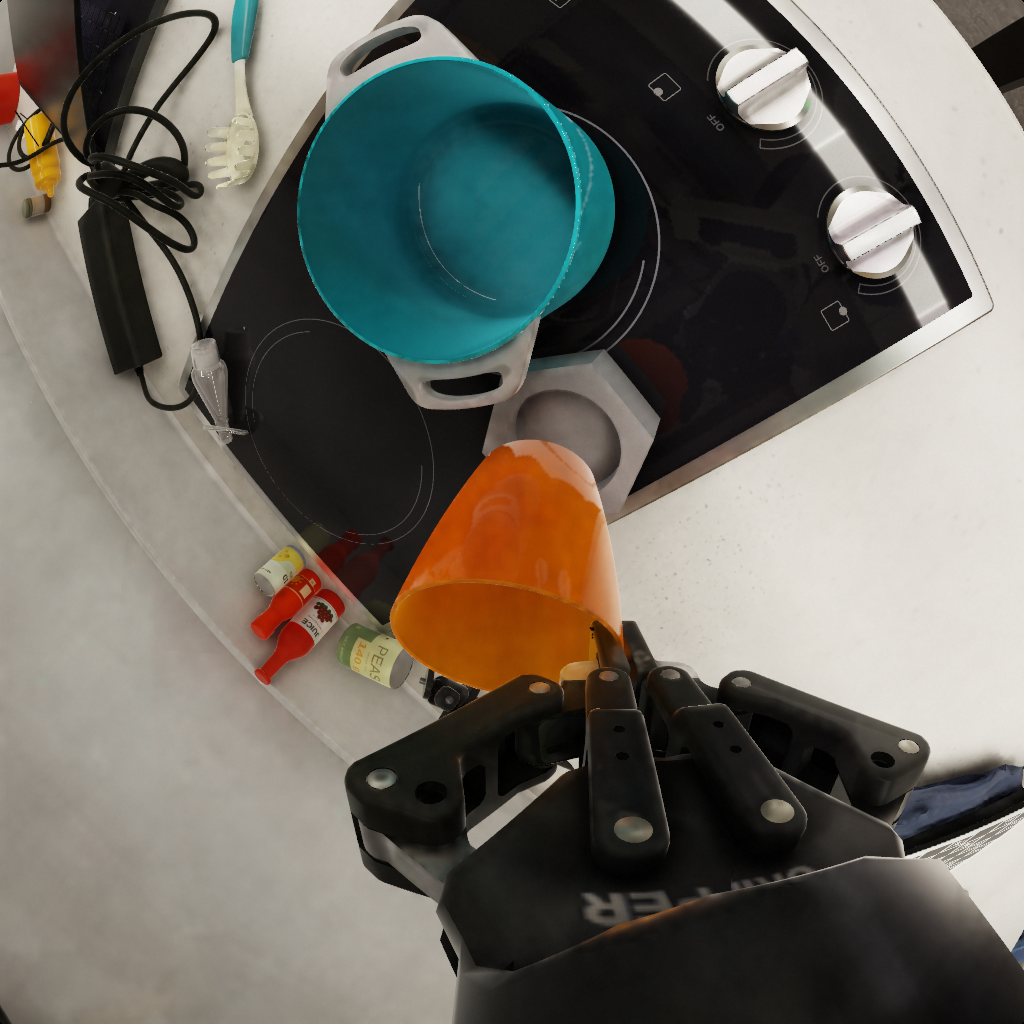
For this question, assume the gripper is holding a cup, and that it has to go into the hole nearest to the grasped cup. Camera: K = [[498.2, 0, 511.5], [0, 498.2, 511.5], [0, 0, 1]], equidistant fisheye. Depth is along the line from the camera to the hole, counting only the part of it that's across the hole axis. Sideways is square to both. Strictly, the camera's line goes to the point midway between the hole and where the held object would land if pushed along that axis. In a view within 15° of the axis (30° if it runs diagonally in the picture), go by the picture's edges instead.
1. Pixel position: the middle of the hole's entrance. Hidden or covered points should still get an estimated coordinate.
[562, 446]
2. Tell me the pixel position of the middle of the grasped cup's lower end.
[536, 485]
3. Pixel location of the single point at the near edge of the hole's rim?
[593, 401]
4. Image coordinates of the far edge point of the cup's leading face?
[511, 518]
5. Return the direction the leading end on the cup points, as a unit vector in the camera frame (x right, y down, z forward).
[0.17, -0.72, 0.67]
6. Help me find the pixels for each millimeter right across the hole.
2.1
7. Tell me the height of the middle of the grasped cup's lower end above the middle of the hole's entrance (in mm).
33
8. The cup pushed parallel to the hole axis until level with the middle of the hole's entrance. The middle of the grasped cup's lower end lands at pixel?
[559, 452]
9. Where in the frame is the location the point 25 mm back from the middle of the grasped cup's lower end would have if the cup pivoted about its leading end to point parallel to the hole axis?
[515, 515]
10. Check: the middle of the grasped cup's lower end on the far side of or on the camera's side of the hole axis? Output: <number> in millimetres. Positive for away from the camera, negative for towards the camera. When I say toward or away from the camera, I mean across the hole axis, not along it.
4
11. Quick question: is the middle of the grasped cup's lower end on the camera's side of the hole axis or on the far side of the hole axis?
Far side
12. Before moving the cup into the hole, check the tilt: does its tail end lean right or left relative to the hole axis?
Right
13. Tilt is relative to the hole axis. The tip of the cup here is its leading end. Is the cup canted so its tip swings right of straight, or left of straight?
Left
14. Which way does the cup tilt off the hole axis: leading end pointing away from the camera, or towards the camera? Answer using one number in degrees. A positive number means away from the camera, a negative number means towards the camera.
-6
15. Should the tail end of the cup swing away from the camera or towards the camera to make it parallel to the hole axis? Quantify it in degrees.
6° towards
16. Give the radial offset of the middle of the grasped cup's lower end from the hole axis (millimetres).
4
